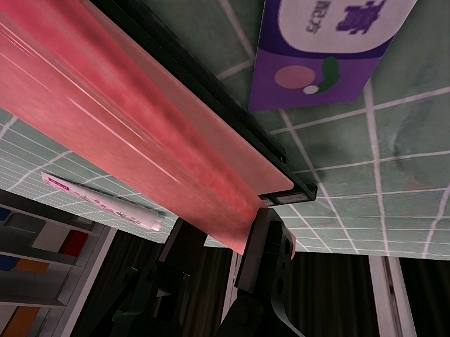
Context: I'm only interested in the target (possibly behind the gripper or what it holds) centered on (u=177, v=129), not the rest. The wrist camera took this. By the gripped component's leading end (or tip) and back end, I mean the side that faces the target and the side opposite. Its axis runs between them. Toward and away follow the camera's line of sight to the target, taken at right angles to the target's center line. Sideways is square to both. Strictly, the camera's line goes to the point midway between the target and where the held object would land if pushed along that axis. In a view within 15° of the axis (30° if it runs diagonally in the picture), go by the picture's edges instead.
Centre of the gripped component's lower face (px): (183, 162)
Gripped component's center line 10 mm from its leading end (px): (174, 181)
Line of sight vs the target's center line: 54°
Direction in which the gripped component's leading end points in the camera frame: [0.29, -0.82, 0.49]
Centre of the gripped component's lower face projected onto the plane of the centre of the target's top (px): (197, 123)
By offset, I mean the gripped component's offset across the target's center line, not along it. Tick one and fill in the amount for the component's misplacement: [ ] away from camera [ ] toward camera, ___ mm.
Toward camera, 11 mm
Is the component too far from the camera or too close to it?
Too close to the camera, by 11 mm.
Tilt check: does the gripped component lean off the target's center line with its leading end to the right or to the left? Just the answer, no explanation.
Right
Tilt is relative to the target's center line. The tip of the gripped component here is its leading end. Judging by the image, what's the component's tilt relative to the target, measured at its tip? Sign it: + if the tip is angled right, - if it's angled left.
6°
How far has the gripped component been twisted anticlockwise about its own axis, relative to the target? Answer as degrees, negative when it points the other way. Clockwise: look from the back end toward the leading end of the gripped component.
-10
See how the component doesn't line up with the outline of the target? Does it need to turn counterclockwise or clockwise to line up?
counterclockwise
